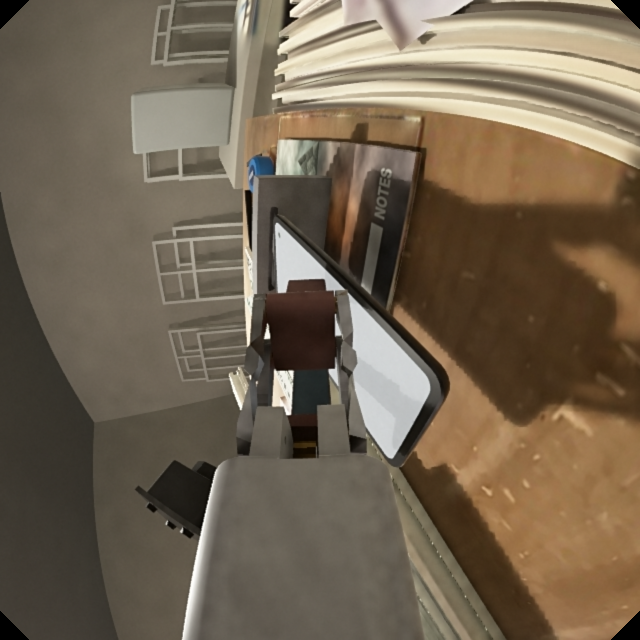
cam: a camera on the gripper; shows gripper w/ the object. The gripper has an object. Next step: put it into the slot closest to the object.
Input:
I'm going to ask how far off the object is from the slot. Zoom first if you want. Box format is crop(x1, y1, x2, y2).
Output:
crop(180, 140, 550, 510)
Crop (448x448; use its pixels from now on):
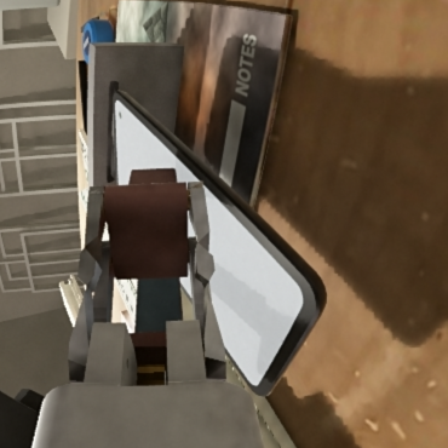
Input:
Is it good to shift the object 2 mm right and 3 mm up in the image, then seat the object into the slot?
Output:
No. That move goes the wrong way. Swing the object's rear end 3° up in the image, pivoting on its leading end. Twist it 5° clockwise, as seen from its rear end. Shift the object 2 mm right and 3 mm down in the image. Then guide it straight in.
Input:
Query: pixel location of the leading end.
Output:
(117, 141)
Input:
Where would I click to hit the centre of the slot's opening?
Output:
(112, 134)
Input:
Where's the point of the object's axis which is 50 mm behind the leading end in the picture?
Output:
(146, 177)
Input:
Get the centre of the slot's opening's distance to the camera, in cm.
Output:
27.6 cm
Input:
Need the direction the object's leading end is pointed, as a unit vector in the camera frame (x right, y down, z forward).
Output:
[-0.45, -0.59, 0.67]
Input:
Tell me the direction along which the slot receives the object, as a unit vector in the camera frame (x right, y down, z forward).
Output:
[-0.44, -0.56, 0.71]
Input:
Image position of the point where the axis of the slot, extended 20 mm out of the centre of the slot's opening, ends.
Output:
(120, 145)
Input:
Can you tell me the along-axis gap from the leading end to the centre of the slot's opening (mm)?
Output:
21 mm
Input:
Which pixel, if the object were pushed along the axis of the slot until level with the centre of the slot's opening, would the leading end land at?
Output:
(109, 131)
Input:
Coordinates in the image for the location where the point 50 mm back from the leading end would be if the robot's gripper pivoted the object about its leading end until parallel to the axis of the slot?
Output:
(145, 175)
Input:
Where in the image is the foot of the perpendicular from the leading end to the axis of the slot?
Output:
(121, 145)
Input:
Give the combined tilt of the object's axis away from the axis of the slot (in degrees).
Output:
3°
